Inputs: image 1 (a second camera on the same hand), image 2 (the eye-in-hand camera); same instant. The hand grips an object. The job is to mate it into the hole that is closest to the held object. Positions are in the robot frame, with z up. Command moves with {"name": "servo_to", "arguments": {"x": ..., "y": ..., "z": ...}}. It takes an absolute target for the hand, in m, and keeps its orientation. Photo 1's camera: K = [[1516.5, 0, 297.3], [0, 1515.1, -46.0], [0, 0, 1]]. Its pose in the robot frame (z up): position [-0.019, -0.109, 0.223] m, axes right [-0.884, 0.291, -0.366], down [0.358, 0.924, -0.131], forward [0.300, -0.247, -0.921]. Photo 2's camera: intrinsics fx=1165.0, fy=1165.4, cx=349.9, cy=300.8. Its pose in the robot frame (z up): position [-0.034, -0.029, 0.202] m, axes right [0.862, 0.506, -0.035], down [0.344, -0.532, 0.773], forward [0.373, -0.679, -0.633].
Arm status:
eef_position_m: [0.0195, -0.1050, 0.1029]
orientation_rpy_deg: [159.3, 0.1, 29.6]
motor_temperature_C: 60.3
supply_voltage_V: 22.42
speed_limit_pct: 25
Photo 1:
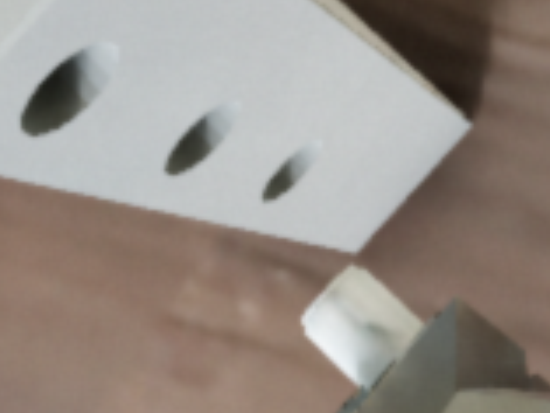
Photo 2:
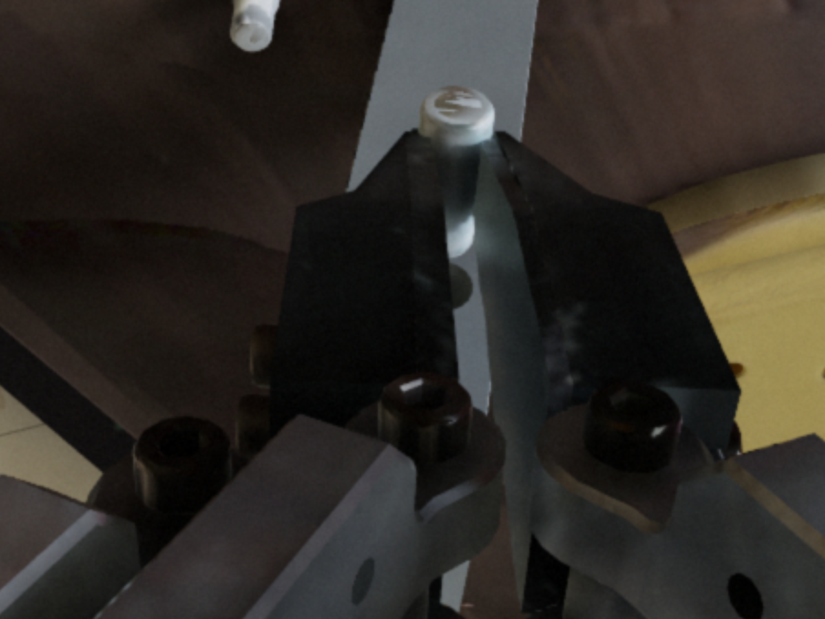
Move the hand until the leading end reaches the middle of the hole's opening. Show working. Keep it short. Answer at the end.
Now at [0.0195, -0.1050, 0.1029]
Move by [0.0107, -0.0166, -0.0097]
x: 0.0195 + 0.0107 = 0.0302
y: -0.1050 - 0.0166 = -0.1216
z: 0.1029 - 0.0097 = 0.0932
Answer: {"name": "servo_to", "arguments": {"x": 0.0302, "y": -0.1216, "z": 0.0932}}
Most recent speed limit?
25%
